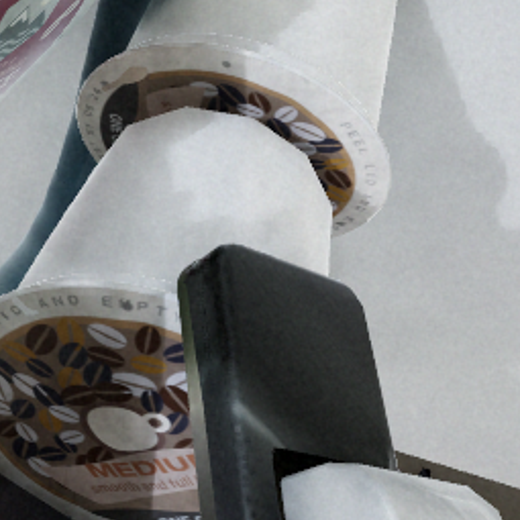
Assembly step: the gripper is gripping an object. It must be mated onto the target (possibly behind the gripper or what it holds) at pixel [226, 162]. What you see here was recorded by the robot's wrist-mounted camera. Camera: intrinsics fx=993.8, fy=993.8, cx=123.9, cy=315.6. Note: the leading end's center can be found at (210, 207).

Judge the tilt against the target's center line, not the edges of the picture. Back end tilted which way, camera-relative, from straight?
Toward the camera.

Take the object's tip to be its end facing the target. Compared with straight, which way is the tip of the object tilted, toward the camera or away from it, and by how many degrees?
Away from the camera, 19°

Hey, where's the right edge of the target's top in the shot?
(380, 212)

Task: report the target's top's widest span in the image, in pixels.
321

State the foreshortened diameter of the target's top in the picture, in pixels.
178

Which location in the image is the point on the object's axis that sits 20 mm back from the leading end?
(181, 296)

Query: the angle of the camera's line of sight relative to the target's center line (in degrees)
57

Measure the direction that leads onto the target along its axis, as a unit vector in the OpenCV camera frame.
[0.31, -0.87, 0.39]

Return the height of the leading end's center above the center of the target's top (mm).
8

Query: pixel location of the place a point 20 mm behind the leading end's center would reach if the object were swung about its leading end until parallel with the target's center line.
(173, 320)

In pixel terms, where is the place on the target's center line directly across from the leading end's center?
(211, 207)

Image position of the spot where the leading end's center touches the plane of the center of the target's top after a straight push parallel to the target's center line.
(225, 162)
